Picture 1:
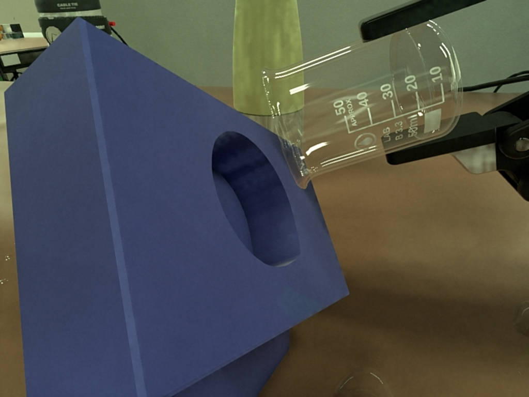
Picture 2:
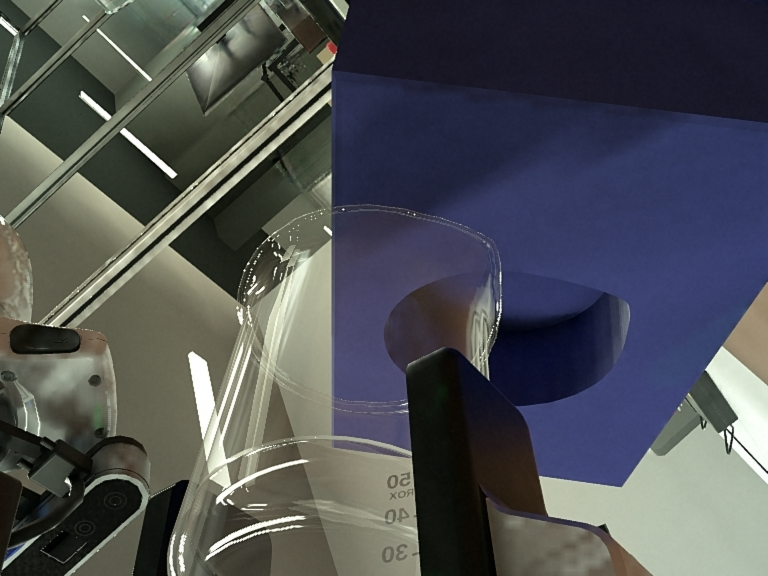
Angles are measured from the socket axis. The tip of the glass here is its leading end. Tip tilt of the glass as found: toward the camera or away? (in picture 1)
As found, the tip is tilted 13° toward the camera.

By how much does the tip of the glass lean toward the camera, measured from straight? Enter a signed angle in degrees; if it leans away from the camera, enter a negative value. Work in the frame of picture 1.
13°

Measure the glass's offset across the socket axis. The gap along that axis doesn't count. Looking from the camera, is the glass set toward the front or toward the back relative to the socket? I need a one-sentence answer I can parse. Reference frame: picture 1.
It is set toward the back.

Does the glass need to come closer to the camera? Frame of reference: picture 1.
Yes.

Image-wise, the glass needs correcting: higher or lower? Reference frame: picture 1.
Lower

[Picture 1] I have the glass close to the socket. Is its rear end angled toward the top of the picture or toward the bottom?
Bottom
